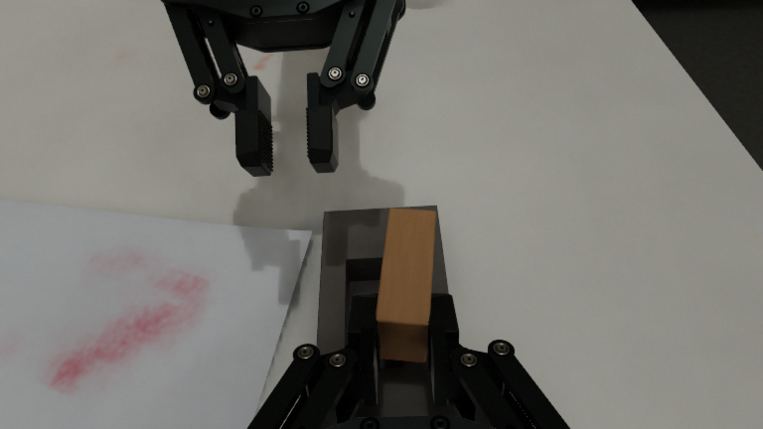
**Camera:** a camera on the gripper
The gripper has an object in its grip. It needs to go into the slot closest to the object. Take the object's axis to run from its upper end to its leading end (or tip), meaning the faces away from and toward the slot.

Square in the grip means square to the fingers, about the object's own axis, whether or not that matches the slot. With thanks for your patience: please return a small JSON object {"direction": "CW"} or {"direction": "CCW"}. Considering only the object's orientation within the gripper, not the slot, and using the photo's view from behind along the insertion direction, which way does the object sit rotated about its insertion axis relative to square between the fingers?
{"direction": "CW"}
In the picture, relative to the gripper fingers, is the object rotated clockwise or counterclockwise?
It's rotated clockwise.
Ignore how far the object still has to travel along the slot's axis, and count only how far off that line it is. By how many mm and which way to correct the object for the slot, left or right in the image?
13.4 mm left
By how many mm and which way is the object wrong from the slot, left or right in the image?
13.4 mm right
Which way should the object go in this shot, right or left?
It should go left.
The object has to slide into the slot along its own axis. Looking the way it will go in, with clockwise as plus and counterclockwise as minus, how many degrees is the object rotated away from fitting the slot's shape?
+8°
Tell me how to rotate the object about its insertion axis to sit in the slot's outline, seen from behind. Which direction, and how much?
Counterclockwise, 8 degrees
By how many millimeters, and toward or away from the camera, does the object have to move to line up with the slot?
6.6 mm away from the camera.
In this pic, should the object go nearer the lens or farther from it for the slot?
Farther
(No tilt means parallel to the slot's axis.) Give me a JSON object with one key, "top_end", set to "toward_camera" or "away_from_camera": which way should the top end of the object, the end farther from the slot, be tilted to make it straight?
{"top_end": "away_from_camera"}
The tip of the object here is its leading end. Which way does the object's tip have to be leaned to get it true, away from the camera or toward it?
Toward
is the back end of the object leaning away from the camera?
no
